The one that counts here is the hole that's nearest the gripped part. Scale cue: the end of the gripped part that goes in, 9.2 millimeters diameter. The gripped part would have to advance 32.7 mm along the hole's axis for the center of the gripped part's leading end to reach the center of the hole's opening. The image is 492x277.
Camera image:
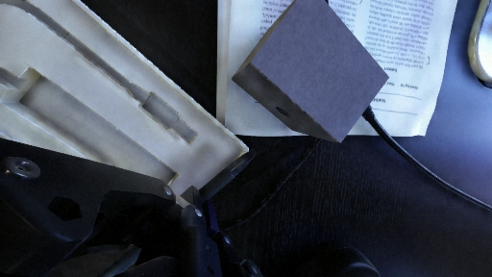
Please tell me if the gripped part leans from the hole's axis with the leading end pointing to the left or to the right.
Right
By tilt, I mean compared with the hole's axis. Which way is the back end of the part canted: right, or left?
It's canted left.
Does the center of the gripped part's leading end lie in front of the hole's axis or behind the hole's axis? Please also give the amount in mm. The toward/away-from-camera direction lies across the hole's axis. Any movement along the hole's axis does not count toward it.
Hard to tell from this view: probably between 12 mm in front and 2 mm behind. A closer look or another angle would help.
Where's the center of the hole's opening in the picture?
(283, 112)
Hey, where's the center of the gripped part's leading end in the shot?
(255, 151)
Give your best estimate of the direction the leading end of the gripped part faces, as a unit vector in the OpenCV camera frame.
[0.76, -0.65, 0.00]
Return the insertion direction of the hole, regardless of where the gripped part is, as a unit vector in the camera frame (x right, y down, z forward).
[0.60, -0.80, 0.00]
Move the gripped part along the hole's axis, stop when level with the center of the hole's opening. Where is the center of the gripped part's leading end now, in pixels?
(283, 112)
